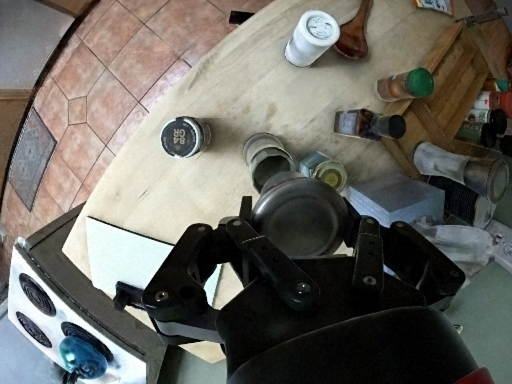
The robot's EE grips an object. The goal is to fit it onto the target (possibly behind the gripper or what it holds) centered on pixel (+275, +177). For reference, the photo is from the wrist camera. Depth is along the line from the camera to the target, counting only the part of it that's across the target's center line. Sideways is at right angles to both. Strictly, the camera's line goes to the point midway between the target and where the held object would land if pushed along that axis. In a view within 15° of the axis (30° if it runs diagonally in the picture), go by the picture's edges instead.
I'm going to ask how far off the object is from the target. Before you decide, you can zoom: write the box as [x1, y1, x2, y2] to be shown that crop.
[220, 120, 360, 260]
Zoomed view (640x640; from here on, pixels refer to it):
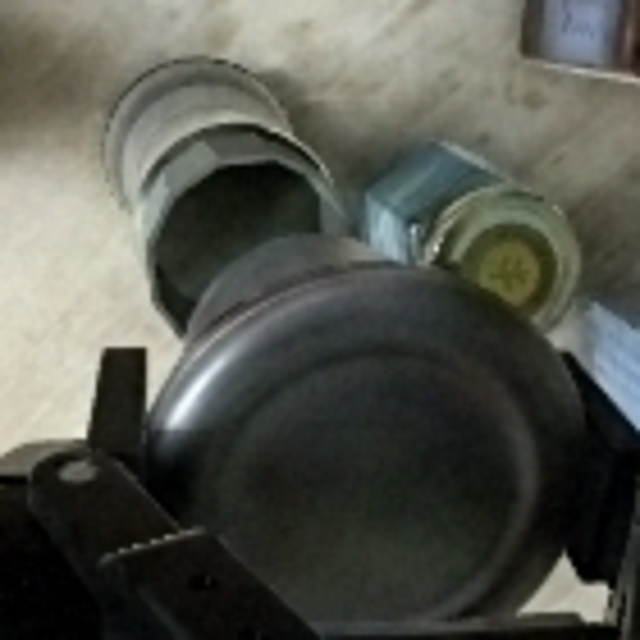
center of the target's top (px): (255, 262)
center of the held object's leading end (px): (310, 357)
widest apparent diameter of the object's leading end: 255 px
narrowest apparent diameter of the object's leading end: 236 px
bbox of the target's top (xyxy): [145, 153, 362, 367]
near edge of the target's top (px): (203, 165)
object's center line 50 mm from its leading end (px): (358, 468)
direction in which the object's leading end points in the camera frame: [-0.01, -0.30, 0.96]
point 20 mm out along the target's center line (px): (269, 289)
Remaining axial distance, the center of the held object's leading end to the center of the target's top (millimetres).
Can't tell exactly from nearly end-on: about 0 to 13 mm. A side view would help.
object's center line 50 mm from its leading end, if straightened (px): (367, 466)
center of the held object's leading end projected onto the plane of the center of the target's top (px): (302, 341)
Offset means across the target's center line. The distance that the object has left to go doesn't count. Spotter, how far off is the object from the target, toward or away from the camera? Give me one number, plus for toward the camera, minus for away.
-19 mm
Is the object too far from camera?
Yes
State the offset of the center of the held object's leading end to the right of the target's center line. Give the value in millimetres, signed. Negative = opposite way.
1
